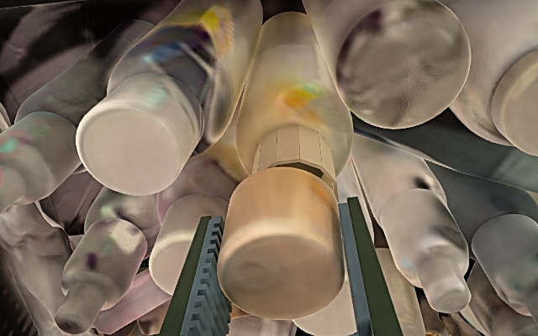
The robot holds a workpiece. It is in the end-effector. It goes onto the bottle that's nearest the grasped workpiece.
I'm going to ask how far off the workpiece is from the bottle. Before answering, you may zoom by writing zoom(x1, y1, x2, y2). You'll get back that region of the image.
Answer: zoom(180, 110, 380, 310)
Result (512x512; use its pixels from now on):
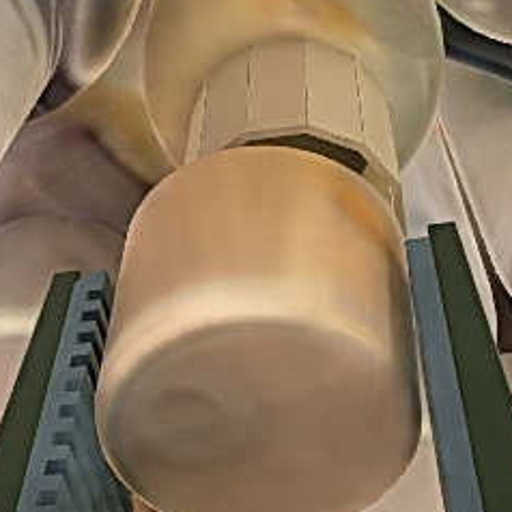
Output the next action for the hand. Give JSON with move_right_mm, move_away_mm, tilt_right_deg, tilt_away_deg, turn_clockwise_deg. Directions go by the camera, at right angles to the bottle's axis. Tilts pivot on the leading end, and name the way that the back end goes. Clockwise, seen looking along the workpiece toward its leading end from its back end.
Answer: {"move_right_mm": 3.9, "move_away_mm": -0.1, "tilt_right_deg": 0, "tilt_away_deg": 0, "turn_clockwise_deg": 0}
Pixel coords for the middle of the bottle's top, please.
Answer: (292, 223)
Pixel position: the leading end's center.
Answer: (264, 262)
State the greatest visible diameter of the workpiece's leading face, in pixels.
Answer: 280 px
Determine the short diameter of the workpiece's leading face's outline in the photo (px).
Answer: 221 px
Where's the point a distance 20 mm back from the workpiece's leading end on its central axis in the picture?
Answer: (262, 361)
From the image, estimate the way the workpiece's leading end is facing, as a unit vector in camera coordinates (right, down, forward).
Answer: [0.04, -0.53, 0.85]
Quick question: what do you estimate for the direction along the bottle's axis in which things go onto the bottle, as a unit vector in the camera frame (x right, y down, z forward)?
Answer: [0.04, -0.52, 0.85]
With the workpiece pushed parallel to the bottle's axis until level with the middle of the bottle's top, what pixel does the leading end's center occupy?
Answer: (265, 224)
